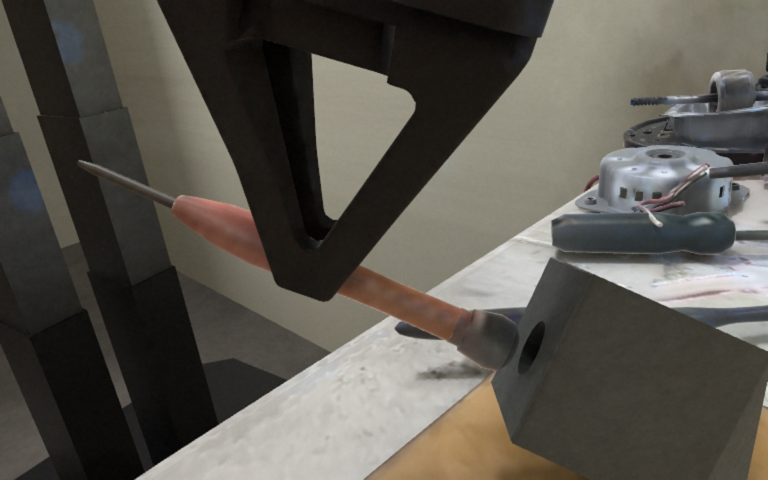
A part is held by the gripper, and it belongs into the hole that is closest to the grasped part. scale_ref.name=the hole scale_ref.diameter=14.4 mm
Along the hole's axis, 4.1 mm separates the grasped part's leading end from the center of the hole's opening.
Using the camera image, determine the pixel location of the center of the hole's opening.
(531, 347)
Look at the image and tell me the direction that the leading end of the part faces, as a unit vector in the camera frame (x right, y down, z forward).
[0.92, 0.39, -0.05]
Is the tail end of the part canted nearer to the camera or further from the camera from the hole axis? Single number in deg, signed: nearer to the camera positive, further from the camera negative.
0
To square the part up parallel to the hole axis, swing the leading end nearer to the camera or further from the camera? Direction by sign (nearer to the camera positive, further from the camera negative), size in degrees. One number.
0
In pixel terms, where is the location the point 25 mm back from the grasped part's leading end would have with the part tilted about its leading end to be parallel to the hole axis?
(419, 307)
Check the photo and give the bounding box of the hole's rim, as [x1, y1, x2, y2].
[517, 321, 545, 375]
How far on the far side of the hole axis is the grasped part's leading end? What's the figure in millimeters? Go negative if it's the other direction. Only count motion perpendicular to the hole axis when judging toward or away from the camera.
-0.3
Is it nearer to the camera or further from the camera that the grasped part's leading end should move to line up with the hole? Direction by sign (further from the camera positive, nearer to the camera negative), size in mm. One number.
0.3
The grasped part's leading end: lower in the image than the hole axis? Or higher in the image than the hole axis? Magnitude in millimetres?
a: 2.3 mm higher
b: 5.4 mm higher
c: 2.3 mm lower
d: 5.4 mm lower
c
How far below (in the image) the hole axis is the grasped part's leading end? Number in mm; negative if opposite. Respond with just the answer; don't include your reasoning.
2.3
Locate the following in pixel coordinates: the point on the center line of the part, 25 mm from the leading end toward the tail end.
(418, 309)
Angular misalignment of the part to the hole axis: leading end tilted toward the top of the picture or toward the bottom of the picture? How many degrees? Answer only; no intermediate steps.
1° up
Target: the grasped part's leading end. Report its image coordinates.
(512, 349)
